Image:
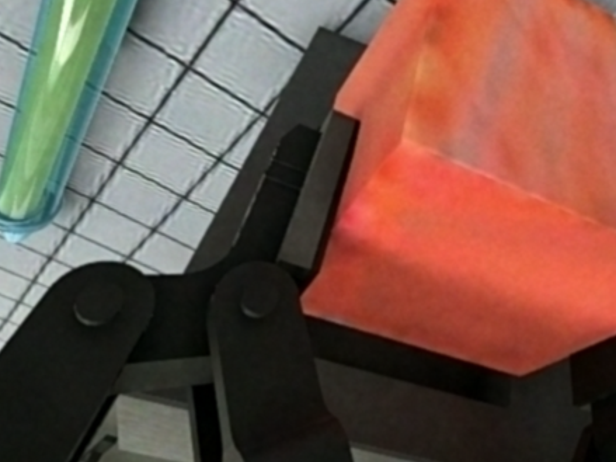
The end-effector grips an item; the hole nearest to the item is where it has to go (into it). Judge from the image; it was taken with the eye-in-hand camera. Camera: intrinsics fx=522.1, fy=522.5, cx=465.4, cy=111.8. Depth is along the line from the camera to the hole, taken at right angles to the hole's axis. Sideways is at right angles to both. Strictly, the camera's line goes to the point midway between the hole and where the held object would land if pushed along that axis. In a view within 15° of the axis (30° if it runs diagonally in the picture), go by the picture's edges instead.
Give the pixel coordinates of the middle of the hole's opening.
(405, 250)

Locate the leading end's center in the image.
(422, 224)

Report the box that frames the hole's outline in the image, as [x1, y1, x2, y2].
[228, 126, 516, 410]

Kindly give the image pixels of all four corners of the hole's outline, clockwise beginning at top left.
(319, 126), (516, 197), (514, 410), (228, 335)

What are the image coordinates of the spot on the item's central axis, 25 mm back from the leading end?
(464, 183)

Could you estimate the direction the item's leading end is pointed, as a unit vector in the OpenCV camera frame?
[-0.51, 0.58, 0.64]

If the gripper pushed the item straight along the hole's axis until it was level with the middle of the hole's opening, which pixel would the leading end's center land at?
(410, 243)

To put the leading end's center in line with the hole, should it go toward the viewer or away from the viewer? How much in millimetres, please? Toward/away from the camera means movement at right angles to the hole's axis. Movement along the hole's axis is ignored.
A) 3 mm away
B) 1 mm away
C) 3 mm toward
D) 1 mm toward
C

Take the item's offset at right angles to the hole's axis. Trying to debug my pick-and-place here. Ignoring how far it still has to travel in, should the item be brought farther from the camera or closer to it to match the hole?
Closer

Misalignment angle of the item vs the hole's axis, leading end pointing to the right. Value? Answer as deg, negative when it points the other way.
-8

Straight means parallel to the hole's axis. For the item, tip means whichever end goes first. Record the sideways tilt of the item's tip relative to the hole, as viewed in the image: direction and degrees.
Left, 8°

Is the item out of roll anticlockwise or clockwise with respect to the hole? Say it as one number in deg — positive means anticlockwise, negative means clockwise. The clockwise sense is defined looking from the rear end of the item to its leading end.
2

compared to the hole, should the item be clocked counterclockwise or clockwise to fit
clockwise
